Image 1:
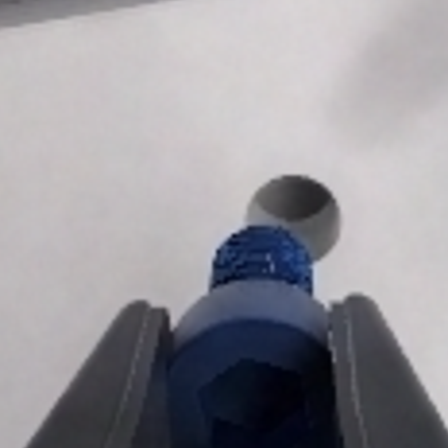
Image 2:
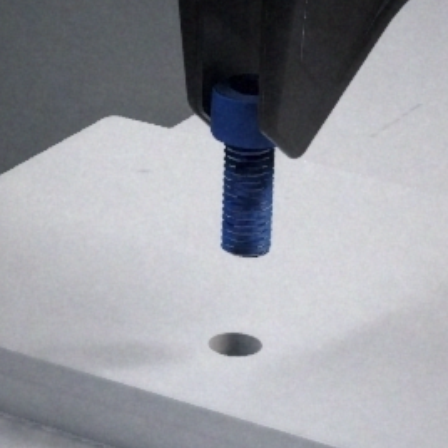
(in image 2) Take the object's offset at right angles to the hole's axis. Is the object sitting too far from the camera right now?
No
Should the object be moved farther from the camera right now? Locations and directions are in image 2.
Yes
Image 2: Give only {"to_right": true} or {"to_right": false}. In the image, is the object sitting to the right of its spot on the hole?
{"to_right": true}
